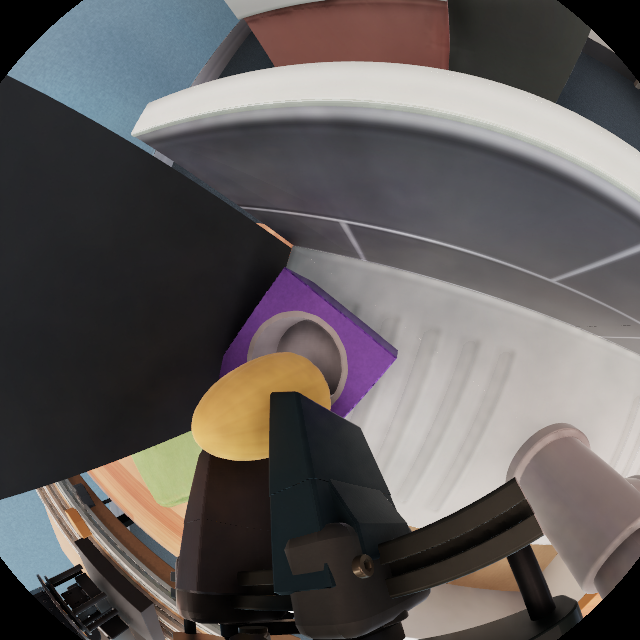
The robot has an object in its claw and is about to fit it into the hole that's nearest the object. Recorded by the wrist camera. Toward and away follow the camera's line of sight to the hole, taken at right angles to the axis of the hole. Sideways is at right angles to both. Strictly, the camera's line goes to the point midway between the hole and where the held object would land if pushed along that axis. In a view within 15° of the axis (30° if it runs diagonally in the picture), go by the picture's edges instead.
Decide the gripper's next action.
Tilt the object's rear end 3° toward the bottom of the picture and 4° nearer to the camera, pivoting on its leading end. Shift the object 10 mm toward the top of the picture and 5 mm nearer to the camera. Then slide it straight in.
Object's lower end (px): [287, 397]
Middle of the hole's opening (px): [293, 365]
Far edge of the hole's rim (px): [255, 383]
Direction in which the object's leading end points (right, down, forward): [0.36, 0.05, 0.93]
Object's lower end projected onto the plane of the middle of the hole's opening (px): [292, 394]
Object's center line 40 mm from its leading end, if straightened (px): [217, 435]
